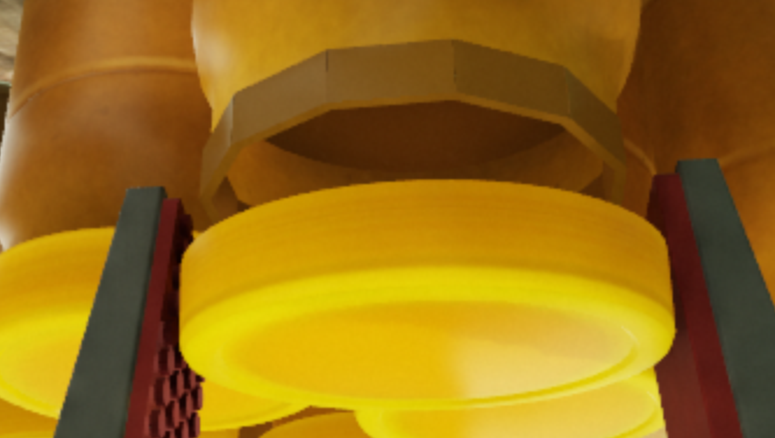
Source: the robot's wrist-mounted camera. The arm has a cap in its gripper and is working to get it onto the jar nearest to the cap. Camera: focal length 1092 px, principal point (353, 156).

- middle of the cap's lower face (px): (421, 275)
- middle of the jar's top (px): (413, 210)
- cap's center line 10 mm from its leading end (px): (424, 354)
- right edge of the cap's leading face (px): (663, 267)
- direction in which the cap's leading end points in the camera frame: [-0.01, -0.91, 0.42]
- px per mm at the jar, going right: 8.1
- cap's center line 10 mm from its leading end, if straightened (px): (424, 352)
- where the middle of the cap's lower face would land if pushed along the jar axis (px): (420, 225)

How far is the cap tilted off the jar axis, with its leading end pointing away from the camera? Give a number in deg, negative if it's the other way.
-5.8

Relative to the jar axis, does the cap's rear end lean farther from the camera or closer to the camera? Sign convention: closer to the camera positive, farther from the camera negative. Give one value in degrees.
-5.8

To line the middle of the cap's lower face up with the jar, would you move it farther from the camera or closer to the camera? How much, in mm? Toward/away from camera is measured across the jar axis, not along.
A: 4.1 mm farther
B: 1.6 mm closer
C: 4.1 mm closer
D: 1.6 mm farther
C

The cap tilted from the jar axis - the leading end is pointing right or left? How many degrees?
0.0°
